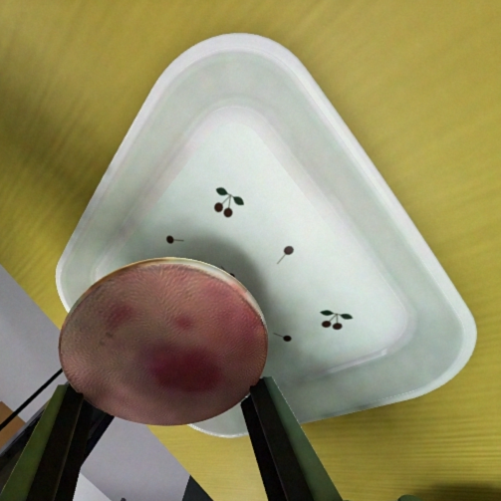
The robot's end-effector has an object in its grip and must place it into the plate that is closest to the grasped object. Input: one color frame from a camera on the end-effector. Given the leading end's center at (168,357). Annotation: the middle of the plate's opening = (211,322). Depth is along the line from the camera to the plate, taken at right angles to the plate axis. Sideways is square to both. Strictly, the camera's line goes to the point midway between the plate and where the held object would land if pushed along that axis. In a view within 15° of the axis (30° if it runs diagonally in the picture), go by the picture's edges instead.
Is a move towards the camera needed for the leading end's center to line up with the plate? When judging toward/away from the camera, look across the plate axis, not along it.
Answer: yes
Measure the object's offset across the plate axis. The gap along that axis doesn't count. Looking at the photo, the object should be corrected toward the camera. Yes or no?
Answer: Yes
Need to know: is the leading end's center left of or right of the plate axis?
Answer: left
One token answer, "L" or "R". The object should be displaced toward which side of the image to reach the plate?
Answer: R
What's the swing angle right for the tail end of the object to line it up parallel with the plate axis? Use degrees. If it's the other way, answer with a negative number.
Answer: -22
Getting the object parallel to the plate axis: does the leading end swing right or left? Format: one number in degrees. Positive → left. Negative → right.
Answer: -22
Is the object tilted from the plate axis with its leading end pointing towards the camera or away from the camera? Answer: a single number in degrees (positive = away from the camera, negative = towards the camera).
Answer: +12
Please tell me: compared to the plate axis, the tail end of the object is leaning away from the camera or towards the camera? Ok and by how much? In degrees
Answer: 12° towards
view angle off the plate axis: 37°
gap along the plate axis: 24.6 mm
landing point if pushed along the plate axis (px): (187,325)
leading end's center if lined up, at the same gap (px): (195,355)
